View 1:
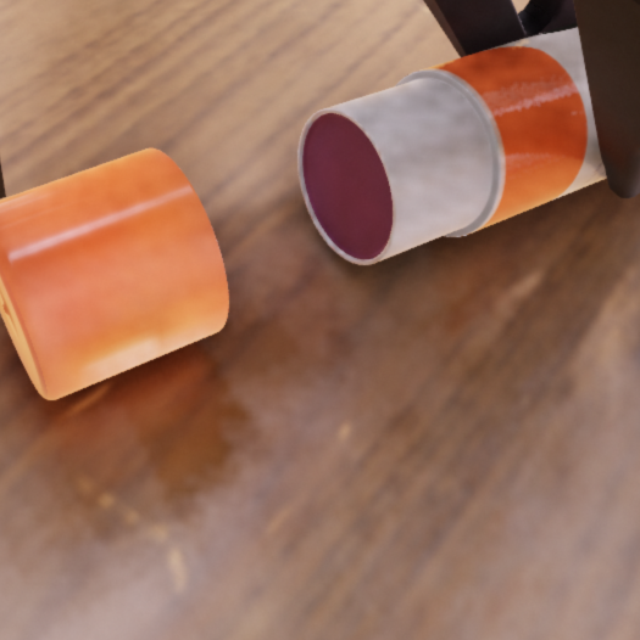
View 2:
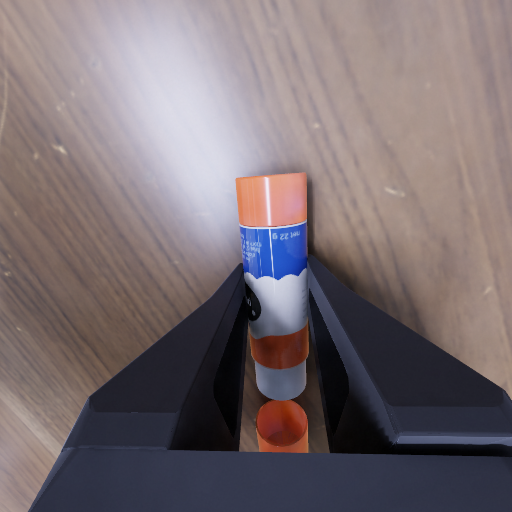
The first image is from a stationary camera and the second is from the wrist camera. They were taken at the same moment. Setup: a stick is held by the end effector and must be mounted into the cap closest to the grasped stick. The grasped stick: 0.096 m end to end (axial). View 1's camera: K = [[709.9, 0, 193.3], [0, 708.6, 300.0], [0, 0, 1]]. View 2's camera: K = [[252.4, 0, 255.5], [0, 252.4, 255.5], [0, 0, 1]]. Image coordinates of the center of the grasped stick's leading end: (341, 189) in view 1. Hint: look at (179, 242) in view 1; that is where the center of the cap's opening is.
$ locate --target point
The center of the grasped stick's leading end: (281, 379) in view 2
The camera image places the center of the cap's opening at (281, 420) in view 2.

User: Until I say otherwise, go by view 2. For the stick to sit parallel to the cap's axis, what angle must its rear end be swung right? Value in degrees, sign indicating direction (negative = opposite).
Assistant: -1
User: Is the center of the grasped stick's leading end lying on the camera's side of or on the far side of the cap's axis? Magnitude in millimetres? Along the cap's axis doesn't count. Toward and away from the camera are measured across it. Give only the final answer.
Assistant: Camera's side, 0.3 mm
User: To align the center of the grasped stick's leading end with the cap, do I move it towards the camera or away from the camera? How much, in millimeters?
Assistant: Away, 0.3 mm
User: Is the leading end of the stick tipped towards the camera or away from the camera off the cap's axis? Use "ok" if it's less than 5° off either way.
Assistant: ok
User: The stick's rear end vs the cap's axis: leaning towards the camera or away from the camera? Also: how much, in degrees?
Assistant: Away, 1°
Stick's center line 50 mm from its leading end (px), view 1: (581, 104)
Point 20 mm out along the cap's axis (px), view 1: (298, 197)
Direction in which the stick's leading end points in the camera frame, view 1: [-0.89, 0.34, -0.31]
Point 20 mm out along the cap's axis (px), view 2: (278, 390)
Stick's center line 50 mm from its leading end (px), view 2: (276, 286)
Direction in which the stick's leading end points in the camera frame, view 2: [0.07, 0.95, 0.30]
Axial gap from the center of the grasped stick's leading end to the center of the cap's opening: 26.7 mm
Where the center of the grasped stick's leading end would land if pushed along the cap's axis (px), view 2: (284, 420)
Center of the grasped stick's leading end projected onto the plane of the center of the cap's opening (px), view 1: (185, 249)
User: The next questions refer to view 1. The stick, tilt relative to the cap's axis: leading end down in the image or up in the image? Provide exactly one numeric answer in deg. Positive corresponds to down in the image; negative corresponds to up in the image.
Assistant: -1
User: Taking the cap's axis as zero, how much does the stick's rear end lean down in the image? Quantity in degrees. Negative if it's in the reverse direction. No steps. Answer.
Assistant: +1
